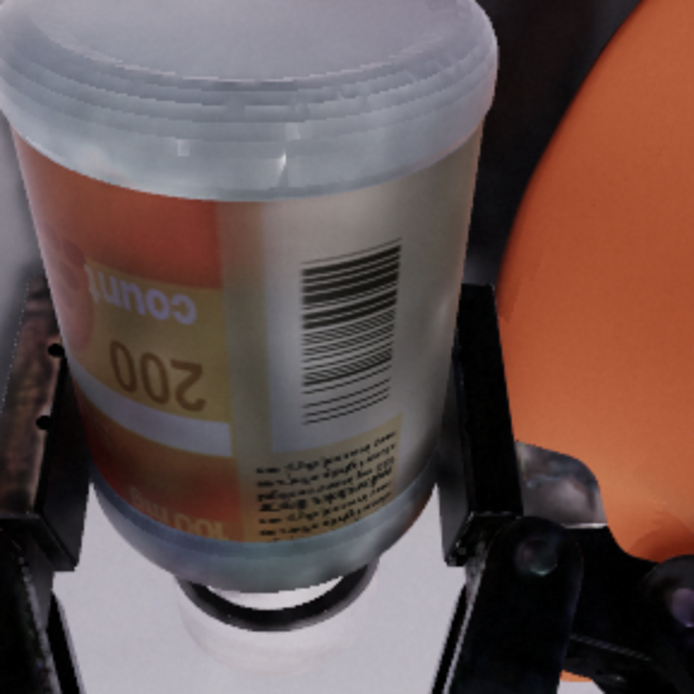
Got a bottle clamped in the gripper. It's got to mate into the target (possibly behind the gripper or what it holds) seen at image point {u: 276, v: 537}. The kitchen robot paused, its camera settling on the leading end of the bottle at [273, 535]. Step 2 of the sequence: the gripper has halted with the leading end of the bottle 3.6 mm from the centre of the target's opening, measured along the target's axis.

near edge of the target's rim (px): [279, 624]
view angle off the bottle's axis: 38°
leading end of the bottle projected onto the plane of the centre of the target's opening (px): [274, 547]
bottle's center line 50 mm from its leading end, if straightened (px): [267, 320]
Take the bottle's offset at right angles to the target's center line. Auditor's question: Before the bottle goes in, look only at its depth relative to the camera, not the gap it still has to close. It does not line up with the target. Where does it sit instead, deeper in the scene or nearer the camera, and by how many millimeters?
Nearer the camera, 2.1 mm
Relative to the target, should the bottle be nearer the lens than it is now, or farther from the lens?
Farther
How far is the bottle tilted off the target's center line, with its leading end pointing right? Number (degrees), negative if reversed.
1
